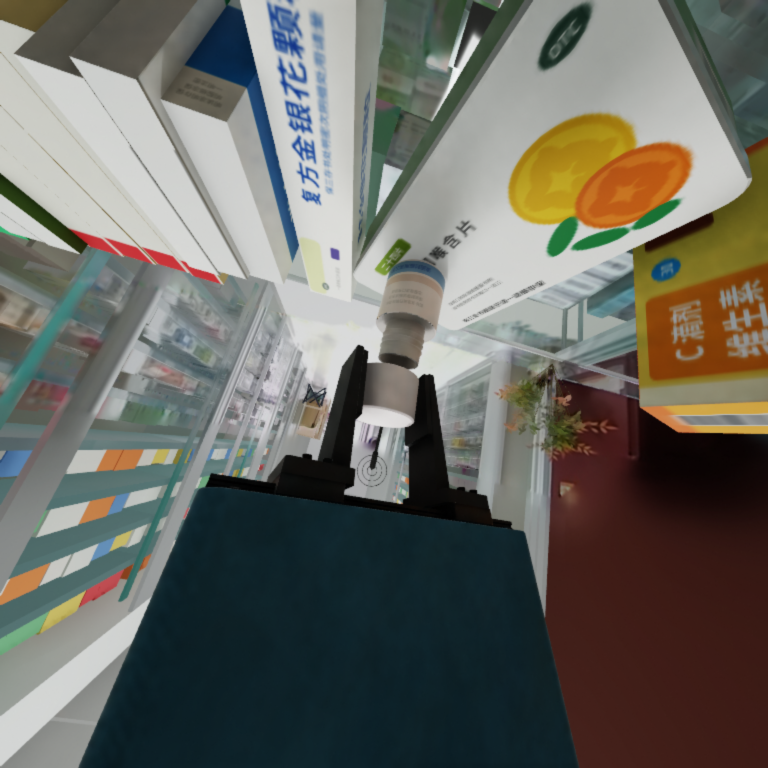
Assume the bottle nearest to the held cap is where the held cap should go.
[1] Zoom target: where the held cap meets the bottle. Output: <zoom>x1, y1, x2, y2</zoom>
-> <zoom>330, 330, 430, 430</zoom>
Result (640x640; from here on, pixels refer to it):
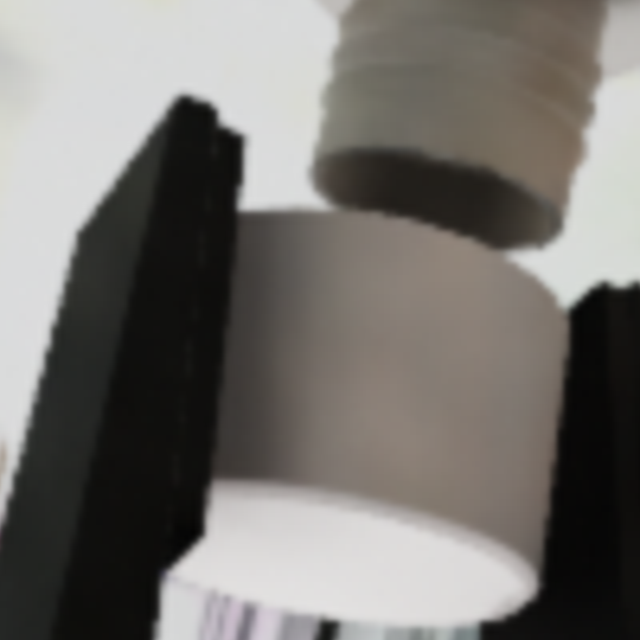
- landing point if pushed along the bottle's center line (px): (389, 192)
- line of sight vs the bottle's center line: 69°
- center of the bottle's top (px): (434, 204)
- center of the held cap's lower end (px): (363, 305)
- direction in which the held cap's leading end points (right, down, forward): [0.16, -0.91, 0.38]
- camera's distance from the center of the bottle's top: 16.6 cm
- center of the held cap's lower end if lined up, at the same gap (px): (409, 316)
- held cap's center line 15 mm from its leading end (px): (338, 448)
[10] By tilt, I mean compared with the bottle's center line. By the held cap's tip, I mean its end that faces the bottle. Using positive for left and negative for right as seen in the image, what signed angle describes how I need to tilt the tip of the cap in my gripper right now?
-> -3°
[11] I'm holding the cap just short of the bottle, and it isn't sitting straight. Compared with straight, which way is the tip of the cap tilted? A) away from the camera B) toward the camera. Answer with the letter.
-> A
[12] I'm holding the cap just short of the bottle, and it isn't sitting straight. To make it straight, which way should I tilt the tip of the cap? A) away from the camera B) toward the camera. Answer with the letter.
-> B
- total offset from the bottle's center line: 4.7 mm
